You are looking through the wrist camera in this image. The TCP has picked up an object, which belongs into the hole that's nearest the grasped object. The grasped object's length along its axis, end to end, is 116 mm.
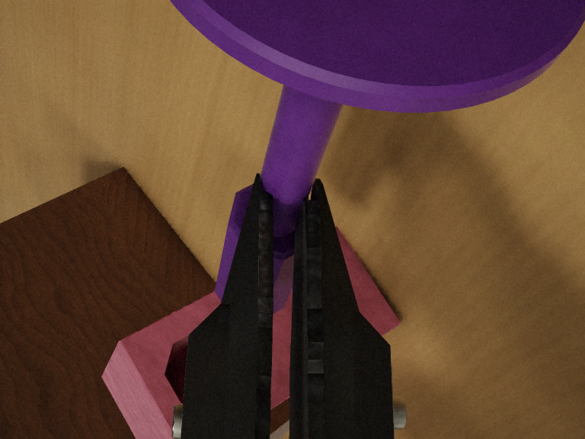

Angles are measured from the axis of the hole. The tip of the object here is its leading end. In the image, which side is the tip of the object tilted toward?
Right
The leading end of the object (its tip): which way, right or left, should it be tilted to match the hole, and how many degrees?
Left, 10°
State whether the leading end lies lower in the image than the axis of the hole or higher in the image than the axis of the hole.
Higher
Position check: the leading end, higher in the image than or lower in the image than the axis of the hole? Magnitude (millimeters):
Higher, 14.1 mm
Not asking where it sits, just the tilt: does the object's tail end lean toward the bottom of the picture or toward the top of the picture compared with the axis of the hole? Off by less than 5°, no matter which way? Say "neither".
neither
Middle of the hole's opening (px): [205, 369]
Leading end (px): [251, 287]
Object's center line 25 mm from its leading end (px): [265, 246]
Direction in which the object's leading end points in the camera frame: [-0.17, 0.46, 0.87]
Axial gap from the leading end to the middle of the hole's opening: 31.2 mm
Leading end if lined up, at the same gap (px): [235, 339]
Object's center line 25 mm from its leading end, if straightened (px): [283, 251]
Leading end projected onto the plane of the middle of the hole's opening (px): [221, 322]
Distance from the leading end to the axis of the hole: 14.6 mm
